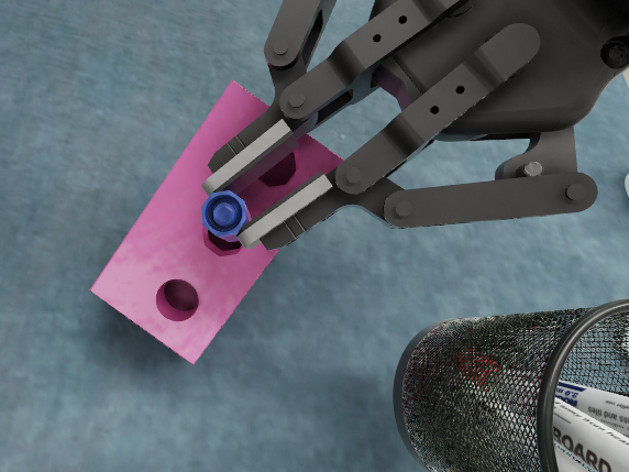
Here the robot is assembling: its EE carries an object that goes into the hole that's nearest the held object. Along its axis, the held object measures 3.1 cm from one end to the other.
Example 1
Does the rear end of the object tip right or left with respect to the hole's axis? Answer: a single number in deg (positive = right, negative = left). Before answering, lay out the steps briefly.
Leading end at (233, 223)
30 mm back along its center line: (223, 213)
If it were straight, that would be at (228, 229)
The difference has a component of 5.1 px left
At about 2.85 px/mm, that's 5.1 / 2.85 = 1.8 mm
Its rear end leans asin(1.8 / 30) = 3° that way, so its leading end points right
Final answer: -3
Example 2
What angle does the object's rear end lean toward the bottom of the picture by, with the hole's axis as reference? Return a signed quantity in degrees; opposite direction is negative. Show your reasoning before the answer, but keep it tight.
Leading end at (233, 223)
30 mm back along its center line: (223, 213)
If it were straight, that would be at (228, 229)
The difference has a component of 16.2 px toward the top of the picture
At about 2.86 px/mm, that's 16.2 / 2.86 = 5.7 mm
Its rear end leans asin(5.7 / 30) = 11° that way, so its leading end points toward the bottom of the picture
Final answer: -11
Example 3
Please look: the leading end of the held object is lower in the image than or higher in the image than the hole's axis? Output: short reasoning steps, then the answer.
Leading end at (233, 223), hole at (225, 233)
Gap along the axis ≈ 13.2 mm
Pushed straight in, it lands at (235, 221)
Its miss has a component of 12.4 px toward the top of the picture
Scale that way ≈ 2.27 px/mm
Offset = 12.4 / 2.27 = 5.5 mm
Final answer: Higher
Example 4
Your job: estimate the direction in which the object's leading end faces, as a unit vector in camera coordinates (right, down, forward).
[0.14, 0.07, 0.99]
